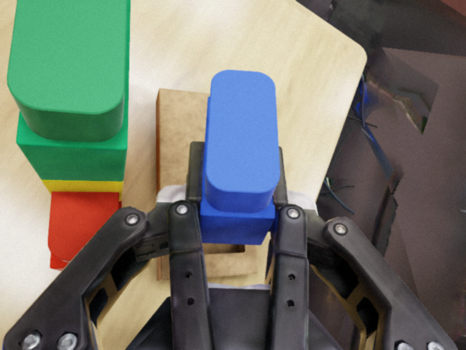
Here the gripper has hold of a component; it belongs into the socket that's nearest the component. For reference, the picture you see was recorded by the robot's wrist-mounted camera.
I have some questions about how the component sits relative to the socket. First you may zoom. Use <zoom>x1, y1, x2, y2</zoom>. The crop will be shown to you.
<zoom>130, 100, 340, 310</zoom>
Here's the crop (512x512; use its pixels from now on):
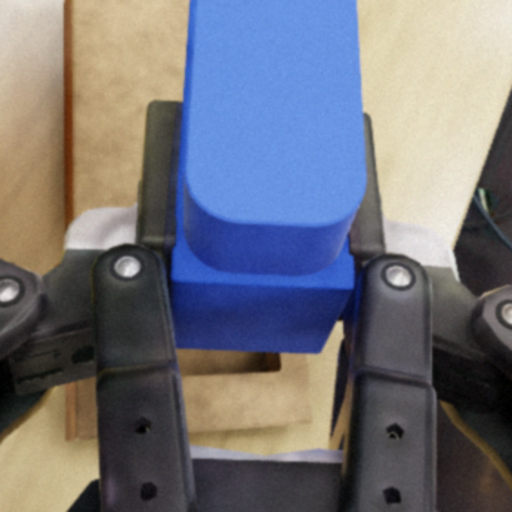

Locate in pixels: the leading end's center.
[250, 214]

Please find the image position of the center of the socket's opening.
[211, 245]

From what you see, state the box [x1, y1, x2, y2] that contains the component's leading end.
[172, 94, 322, 354]

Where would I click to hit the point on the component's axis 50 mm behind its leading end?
[271, 88]

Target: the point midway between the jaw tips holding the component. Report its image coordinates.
[258, 144]

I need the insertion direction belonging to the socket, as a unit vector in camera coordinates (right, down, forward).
[-0.32, 0.29, 0.90]

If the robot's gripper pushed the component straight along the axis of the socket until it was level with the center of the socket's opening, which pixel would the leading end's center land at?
[213, 244]

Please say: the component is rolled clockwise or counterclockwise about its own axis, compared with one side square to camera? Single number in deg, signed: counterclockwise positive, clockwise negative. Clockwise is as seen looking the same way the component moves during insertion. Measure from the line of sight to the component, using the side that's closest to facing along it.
+7.6

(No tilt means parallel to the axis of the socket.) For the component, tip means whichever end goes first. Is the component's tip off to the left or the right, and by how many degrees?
The right, 14.1°

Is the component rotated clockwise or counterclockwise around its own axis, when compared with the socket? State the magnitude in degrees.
clockwise, 7.3°

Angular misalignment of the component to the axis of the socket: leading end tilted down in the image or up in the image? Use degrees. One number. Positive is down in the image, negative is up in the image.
+10.2

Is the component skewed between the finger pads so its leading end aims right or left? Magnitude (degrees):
left, 0.1°

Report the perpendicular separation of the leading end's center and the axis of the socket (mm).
0.6 mm
